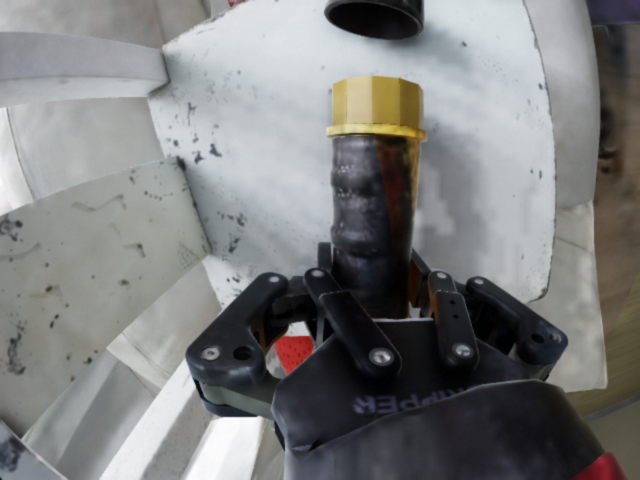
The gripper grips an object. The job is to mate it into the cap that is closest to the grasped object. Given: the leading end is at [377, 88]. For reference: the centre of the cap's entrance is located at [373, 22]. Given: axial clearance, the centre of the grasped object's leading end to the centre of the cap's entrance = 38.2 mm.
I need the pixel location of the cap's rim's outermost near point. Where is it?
[375, 3]
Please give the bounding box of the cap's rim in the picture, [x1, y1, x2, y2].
[328, 2, 419, 38]
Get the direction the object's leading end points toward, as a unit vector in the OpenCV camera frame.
[0.01, -0.96, -0.28]
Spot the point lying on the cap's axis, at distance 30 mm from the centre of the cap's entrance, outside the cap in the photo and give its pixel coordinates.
[365, 72]
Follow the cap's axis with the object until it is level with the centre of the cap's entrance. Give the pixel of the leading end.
[387, 22]
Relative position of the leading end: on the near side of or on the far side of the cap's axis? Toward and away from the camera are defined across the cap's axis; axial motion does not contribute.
near side
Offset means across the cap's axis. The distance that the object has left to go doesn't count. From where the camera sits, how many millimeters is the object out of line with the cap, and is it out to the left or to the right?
7.2 mm, to the right
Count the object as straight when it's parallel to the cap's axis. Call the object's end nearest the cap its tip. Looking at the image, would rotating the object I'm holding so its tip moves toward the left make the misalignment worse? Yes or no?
Yes
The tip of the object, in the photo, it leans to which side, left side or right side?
left
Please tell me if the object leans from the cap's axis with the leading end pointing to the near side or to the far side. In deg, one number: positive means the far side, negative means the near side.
+5
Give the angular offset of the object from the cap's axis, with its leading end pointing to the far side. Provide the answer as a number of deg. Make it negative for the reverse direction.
+5
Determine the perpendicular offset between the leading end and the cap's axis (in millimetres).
7.7 mm
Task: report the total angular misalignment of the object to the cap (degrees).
10 degrees
